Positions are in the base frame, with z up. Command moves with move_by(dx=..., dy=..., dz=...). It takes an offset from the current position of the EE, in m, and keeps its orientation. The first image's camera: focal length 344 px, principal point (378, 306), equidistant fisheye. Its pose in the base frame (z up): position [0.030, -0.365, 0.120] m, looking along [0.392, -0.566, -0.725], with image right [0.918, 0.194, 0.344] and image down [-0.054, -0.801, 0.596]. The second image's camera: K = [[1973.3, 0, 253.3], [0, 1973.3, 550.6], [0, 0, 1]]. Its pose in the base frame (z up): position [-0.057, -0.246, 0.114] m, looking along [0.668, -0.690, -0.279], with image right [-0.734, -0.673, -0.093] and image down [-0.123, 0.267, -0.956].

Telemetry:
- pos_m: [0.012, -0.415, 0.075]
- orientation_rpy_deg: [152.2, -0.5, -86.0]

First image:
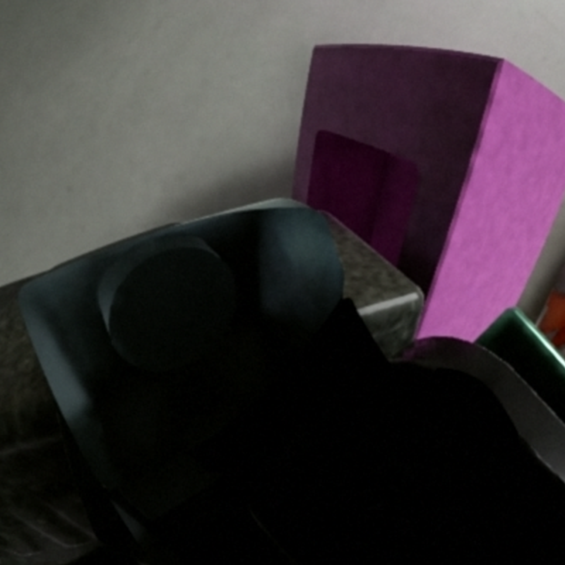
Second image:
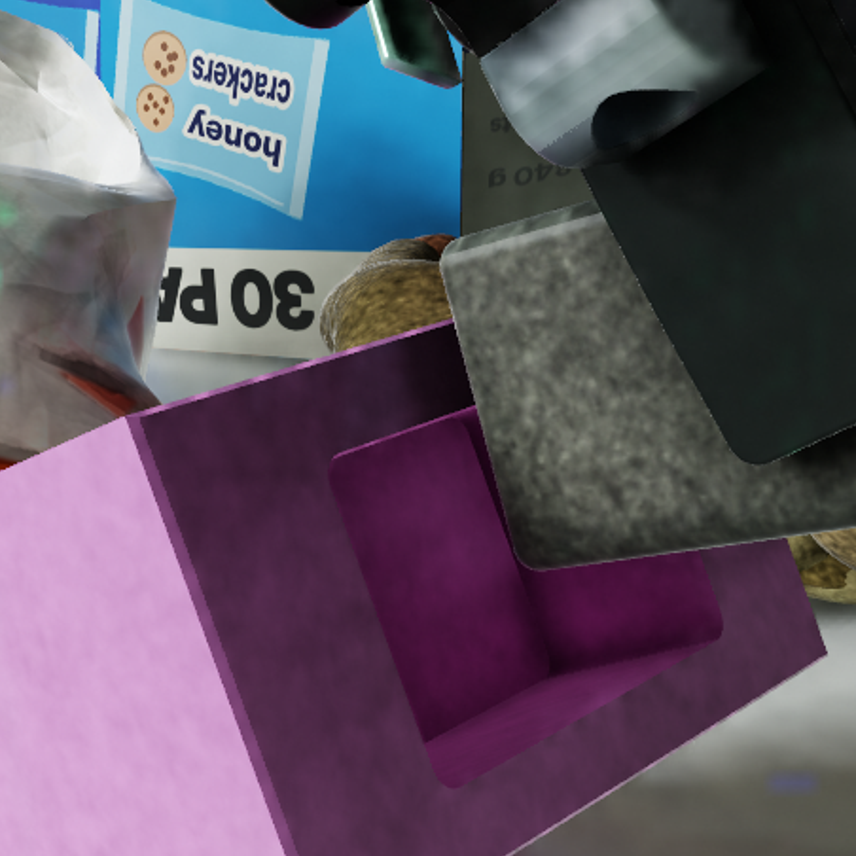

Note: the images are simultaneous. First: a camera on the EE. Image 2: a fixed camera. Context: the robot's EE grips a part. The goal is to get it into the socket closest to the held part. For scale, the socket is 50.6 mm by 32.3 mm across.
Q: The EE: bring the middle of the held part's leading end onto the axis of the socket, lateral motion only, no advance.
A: move_by(dx=-0.006, dy=0.012, dz=-0.015)
